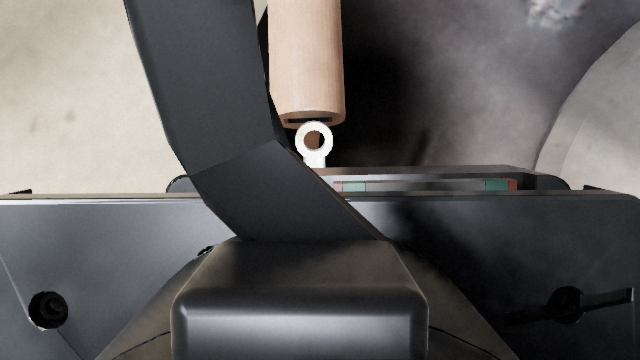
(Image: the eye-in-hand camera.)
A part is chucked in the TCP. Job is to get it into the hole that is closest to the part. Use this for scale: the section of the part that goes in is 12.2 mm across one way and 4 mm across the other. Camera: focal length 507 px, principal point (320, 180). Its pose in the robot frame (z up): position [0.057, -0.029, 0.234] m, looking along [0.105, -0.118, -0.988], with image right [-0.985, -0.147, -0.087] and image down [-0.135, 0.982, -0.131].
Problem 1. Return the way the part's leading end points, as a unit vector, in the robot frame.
[0.12, -0.92, 0.36]
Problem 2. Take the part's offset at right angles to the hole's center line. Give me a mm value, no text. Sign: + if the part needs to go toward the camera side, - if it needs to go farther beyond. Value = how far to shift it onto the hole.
-5
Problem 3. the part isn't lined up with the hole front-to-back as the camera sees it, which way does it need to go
back, away from the camera
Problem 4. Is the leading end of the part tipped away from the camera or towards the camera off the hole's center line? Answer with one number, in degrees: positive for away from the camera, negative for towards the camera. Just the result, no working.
-21
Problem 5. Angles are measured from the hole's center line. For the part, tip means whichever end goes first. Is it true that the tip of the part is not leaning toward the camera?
No
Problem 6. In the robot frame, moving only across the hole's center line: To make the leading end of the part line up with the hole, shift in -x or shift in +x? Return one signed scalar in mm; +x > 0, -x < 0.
2
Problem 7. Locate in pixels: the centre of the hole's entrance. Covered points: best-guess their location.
(308, 120)
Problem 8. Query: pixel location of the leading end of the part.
(313, 121)
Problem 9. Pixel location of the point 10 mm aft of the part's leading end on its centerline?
(314, 151)
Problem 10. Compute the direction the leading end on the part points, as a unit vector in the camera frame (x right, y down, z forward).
[-0.02, -0.97, -0.24]
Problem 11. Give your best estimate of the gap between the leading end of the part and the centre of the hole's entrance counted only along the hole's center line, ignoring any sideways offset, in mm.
2 mm
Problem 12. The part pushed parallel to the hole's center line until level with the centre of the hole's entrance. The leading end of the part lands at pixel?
(313, 116)
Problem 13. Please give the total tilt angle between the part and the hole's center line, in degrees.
21°
